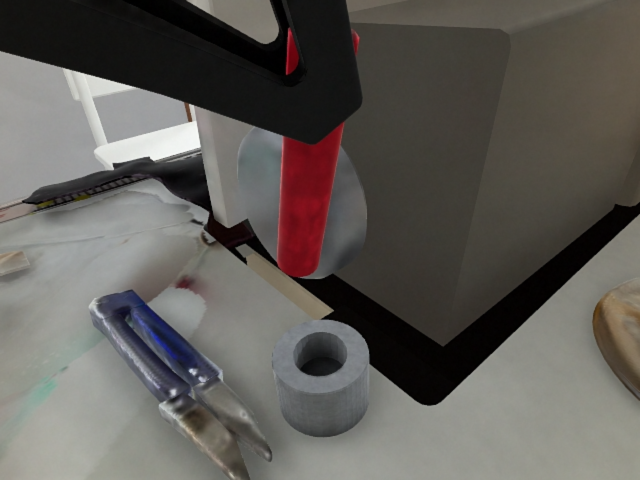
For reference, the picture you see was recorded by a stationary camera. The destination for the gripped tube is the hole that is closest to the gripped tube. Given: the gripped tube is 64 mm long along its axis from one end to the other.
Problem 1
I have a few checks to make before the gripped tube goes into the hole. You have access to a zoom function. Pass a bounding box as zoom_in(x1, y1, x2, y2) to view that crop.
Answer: zoom_in(120, 30, 490, 400)
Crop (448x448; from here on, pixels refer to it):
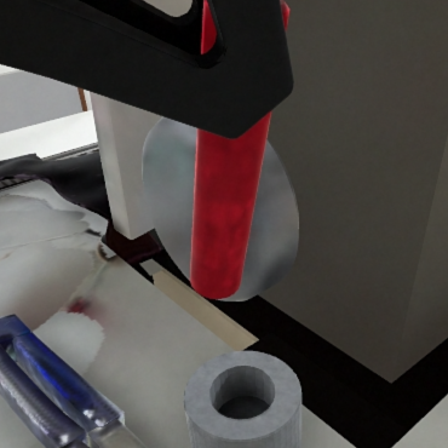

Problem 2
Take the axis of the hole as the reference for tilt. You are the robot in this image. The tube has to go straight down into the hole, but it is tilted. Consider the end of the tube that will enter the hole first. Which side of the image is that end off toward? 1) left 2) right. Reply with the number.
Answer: 1

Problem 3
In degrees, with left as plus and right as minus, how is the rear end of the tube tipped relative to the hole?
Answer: -9°

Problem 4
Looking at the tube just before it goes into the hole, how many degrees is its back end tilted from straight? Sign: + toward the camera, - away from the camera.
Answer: +6°

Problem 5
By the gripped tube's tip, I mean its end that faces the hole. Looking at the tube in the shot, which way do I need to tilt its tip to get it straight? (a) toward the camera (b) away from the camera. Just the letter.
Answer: a

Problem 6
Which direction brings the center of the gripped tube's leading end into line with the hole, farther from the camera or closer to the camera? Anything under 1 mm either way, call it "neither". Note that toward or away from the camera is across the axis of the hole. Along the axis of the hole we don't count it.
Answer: closer

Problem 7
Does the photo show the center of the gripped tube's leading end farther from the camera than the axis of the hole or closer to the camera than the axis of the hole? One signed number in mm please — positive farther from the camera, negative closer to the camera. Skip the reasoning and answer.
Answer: 8

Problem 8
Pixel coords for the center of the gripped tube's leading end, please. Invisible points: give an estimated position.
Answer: (215,280)

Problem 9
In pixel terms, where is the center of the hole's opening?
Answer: (242,390)

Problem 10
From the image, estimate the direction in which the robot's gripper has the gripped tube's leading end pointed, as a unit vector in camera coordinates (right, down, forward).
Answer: [-0.11, 0.79, 0.60]

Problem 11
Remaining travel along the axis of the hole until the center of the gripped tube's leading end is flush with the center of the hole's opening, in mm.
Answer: 30 mm

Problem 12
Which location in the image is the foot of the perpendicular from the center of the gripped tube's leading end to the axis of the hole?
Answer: (233,299)

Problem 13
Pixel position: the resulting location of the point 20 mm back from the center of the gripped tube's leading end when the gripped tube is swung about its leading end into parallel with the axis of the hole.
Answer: (207,207)

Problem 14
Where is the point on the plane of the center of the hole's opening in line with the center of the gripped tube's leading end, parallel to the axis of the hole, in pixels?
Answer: (225,369)
